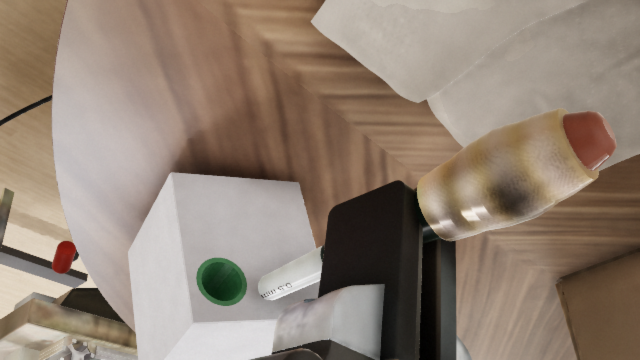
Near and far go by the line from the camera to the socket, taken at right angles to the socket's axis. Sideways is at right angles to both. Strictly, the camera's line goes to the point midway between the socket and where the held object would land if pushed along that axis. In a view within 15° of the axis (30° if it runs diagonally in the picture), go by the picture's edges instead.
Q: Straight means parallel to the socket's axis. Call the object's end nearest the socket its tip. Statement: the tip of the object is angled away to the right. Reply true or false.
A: false

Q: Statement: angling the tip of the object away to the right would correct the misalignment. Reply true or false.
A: true

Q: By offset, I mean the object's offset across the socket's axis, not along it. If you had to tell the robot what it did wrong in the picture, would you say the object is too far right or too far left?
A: I'd say it's too far right.
